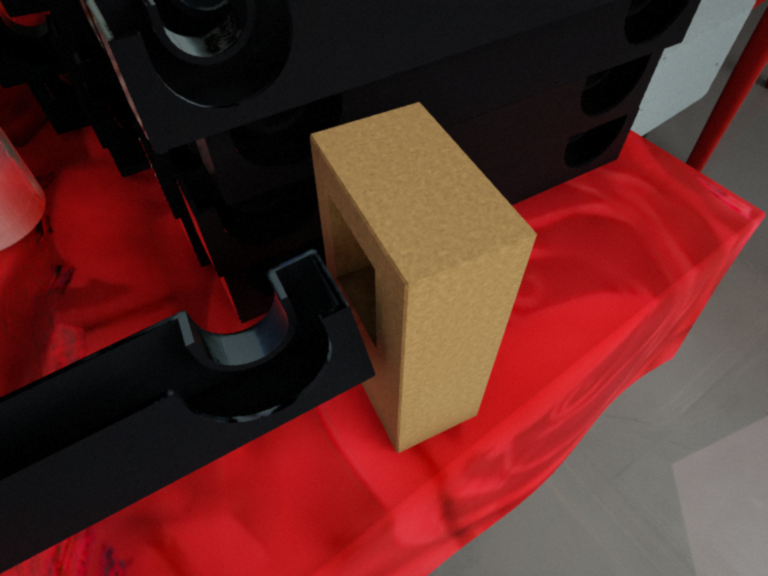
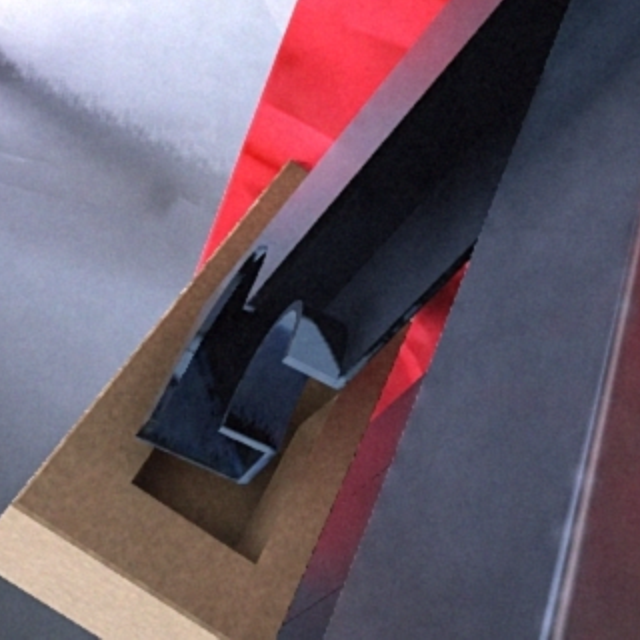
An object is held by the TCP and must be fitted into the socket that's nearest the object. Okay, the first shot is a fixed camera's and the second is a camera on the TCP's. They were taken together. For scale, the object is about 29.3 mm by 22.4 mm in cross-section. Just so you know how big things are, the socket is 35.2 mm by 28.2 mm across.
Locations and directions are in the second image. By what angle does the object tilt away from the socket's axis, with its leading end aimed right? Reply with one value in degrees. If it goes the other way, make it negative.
-1
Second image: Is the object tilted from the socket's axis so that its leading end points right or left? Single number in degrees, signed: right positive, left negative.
-1
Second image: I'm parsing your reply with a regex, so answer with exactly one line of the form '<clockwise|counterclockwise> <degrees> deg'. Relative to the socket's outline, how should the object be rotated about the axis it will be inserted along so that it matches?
clockwise 8 deg
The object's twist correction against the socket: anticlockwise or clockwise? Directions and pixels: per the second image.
The twist correction is clockwise.
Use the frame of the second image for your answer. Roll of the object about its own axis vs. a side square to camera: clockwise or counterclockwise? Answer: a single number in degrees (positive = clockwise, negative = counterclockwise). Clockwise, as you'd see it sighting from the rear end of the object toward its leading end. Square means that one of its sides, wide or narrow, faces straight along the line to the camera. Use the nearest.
-18
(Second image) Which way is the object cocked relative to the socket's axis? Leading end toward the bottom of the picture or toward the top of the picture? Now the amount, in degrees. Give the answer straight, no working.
8° down
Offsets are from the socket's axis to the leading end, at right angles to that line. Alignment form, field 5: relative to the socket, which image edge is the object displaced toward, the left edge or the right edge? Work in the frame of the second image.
Left edge
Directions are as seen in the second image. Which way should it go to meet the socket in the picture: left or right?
Right
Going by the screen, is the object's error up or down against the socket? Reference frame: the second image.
The error is up on the screen.
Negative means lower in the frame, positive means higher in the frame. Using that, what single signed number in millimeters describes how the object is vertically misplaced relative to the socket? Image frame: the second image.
+3.7 mm
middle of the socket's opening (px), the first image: [353, 274]
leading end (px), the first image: [346, 313]
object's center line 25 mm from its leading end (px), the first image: [255, 358]
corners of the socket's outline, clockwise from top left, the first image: [327, 192], [375, 269], [376, 349], [336, 277]
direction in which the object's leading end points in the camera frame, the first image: [0.88, -0.44, 0.16]
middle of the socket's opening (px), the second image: [247, 432]
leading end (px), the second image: [222, 388]
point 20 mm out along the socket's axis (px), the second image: [289, 395]
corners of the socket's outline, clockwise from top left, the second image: [239, 322], [339, 392], [256, 565], [130, 482]
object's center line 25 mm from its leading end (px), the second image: [283, 320]
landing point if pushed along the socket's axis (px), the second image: [209, 400]
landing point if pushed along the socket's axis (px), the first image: [369, 303]
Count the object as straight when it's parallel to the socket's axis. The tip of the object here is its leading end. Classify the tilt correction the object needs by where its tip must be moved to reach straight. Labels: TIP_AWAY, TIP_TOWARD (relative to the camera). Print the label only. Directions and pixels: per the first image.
TIP_AWAY
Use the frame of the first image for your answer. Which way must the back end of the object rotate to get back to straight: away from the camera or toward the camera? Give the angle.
Toward the camera, 6°
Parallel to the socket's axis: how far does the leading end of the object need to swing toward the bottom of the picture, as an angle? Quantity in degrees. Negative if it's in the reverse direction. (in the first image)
5
